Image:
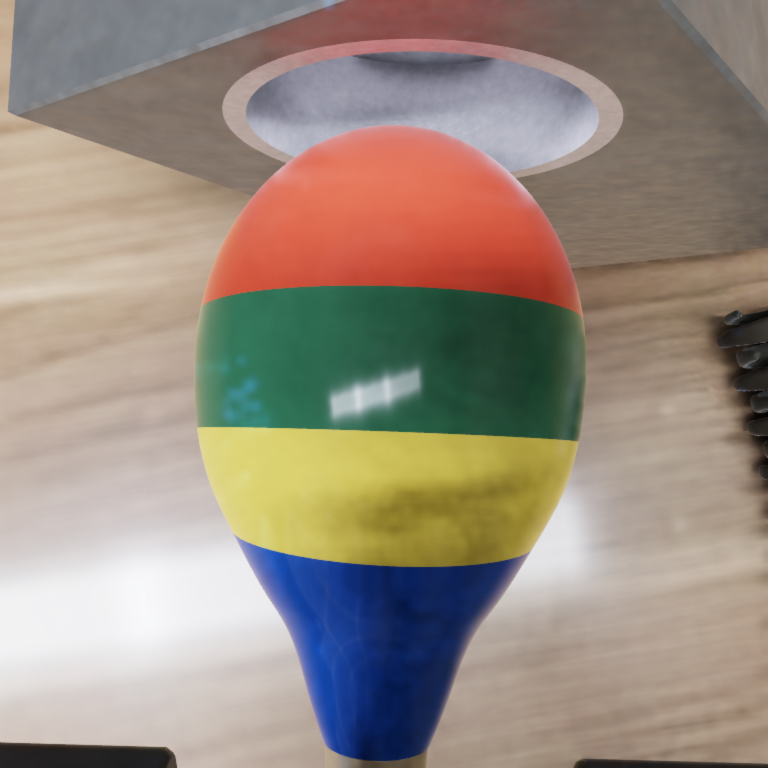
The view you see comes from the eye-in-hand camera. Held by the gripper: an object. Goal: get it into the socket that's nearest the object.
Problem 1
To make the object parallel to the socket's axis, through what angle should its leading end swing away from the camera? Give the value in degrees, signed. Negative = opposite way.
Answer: +3

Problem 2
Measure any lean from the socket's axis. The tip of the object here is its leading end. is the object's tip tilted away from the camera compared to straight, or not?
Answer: no

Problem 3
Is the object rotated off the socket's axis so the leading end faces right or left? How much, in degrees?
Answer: 0 degrees

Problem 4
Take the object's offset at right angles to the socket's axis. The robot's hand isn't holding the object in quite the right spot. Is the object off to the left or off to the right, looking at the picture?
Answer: It's off to the left.

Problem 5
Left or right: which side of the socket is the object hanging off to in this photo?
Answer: left

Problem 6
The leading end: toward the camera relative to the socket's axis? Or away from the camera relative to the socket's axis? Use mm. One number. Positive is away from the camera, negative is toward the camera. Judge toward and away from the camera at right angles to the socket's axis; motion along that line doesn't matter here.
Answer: -4.2

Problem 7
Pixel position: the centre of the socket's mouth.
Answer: (420, 127)

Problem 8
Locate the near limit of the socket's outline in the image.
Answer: (425, 51)

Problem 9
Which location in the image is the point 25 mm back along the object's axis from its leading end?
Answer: (392, 297)

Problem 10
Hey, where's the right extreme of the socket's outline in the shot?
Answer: (595, 131)

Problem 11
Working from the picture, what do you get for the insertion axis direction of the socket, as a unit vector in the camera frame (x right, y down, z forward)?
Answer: [0.03, -1.00, 0.08]

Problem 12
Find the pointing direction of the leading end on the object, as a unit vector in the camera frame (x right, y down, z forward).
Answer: [0.04, -1.00, 0.02]

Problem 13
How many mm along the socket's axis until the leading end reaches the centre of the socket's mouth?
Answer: 2.3 mm

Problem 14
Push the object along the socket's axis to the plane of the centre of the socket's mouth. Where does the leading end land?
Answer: (399, 116)

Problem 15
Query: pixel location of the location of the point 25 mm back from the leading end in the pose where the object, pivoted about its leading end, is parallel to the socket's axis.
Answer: (393, 296)
